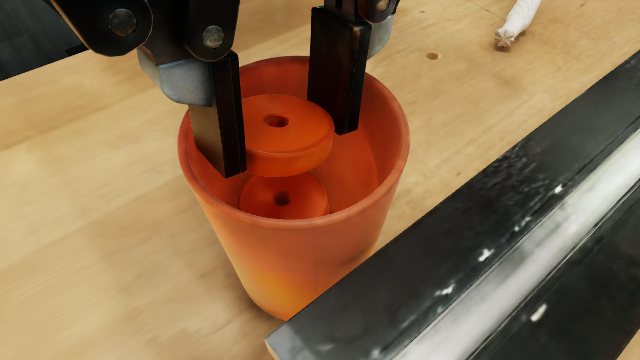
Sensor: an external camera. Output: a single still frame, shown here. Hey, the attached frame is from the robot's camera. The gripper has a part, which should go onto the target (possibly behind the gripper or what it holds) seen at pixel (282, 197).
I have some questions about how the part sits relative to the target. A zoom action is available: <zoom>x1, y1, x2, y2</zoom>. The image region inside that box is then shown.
<zoom>180, 90, 430, 340</zoom>
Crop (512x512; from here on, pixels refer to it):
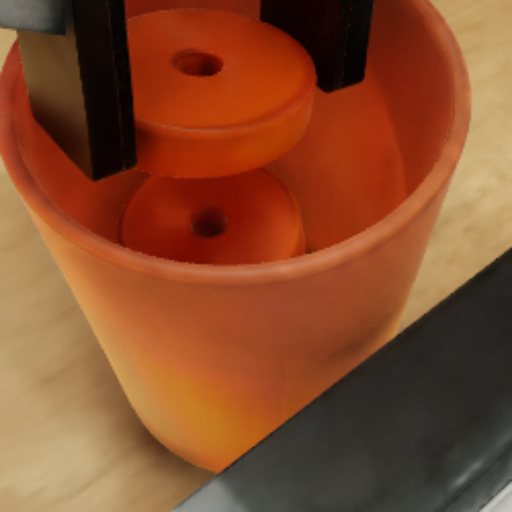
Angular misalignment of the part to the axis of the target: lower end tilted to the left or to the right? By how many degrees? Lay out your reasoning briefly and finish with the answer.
Lower end at (195, 112)
10 mm back along its center line: (195, 60)
If it were straight, that would be at (191, 68)
The difference has a component of 4.4 px to the right
At about 6.35 px/mm, that's 4.4 / 6.35 = 0.7 mm
Its upper end leans asin(0.7 / 10) = 4° that way, so its lower end points to the left
Final answer: Left, 4°
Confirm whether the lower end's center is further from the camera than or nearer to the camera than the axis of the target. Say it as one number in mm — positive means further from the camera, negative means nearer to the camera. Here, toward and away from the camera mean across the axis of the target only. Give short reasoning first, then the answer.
Lower end at (195, 112), target at (209, 220)
Gap along the axis ≈ 37.0 mm
Pushed straight on, it lands at (207, 242)
Its miss has a component of 21.1 px nearer to the camera
Scale that way ≈ 4.05 px/mm
Offset = 21.1 / 4.05 = 5.2 mm
Final answer: -5.2
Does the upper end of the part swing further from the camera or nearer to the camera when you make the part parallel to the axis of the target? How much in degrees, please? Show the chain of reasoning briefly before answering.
If it were straight, the part would be seen about 44° from end-on
It's seen about 56° from end-on
Its upper end leans 56 - 44 = 12° further from the camera, so its lower end points nearer to the camera
Final answer: Nearer, 12°
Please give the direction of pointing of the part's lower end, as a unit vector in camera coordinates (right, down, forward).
[-0.06, 0.78, 0.63]
